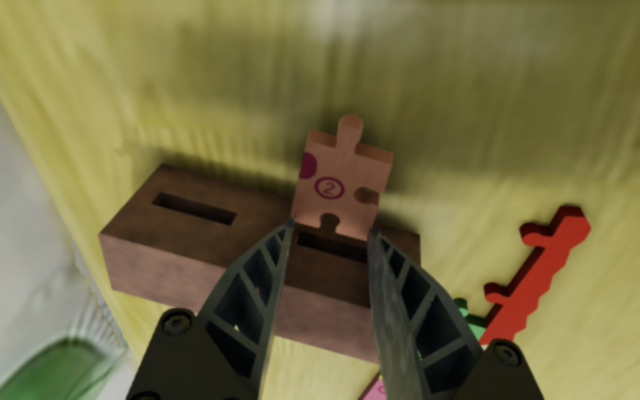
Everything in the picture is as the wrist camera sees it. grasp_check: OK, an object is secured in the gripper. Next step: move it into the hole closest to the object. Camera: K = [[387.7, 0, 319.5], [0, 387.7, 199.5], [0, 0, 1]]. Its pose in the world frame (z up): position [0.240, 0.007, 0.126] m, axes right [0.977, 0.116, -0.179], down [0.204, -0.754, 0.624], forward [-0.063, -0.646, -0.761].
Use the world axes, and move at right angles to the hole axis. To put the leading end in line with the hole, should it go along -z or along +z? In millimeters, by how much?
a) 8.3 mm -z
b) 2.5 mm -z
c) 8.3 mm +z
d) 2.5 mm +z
d
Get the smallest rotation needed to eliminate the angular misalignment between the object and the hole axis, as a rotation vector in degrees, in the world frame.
[-6, 0, 1]
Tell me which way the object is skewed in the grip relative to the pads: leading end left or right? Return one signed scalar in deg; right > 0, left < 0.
-4
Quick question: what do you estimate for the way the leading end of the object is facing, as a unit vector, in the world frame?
[-0.10, -0.99, -0.10]
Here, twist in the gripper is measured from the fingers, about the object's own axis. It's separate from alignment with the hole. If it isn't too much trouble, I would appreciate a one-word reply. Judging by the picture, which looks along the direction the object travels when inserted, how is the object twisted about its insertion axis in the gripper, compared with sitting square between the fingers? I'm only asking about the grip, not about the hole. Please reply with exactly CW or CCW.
CW
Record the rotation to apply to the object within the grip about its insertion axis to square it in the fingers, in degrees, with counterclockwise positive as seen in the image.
+8°
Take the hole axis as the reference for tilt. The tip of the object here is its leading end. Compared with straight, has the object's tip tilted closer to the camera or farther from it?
Farther from the camera.
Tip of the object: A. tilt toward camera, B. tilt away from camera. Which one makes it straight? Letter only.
A
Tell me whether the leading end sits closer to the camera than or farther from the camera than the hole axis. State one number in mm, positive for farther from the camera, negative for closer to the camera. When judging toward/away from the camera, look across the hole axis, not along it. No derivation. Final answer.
2.1
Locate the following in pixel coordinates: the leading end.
(329, 224)
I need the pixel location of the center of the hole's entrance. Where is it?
(336, 248)
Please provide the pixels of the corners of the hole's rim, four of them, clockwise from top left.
(299, 230), (376, 252), (375, 266), (295, 244)
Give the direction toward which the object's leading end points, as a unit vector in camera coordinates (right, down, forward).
[-0.19, 0.67, 0.72]
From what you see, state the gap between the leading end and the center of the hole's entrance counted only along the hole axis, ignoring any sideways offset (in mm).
8.6 mm
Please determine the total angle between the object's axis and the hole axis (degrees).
6 degrees
